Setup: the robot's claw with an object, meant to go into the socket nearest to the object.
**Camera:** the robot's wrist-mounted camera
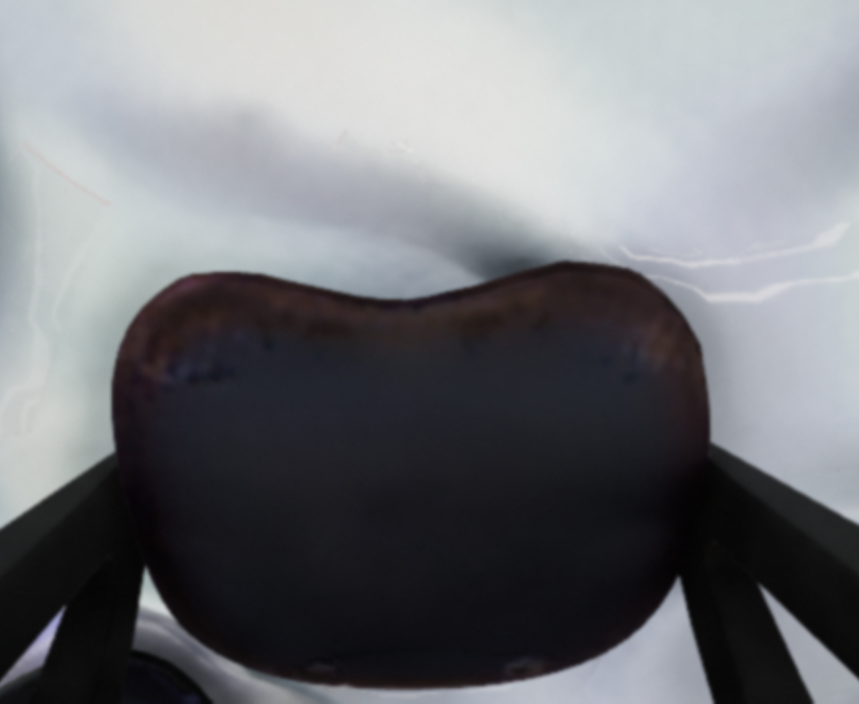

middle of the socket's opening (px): (370, 485)
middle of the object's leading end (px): (404, 494)
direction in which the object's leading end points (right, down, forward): [0.03, -0.56, 0.83]
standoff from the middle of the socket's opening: 10.7 mm
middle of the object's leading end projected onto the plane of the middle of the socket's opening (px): (405, 445)
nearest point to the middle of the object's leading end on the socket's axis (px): (366, 535)
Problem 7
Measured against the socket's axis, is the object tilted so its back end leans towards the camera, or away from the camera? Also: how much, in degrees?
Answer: away, 1°
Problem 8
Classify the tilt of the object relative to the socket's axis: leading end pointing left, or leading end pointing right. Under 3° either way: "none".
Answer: none
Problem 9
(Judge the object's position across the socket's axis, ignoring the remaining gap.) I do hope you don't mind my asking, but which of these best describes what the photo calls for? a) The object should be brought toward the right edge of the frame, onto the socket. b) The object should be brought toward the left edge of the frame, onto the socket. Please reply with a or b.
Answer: b
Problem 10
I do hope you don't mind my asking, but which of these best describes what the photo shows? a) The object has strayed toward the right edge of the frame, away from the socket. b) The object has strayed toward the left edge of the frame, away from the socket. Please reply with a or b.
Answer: a
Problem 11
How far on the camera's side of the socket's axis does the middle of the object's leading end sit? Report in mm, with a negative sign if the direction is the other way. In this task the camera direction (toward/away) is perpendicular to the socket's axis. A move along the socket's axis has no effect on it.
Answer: 8.2
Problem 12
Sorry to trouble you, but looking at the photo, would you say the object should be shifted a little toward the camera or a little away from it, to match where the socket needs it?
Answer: away
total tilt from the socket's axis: 2°
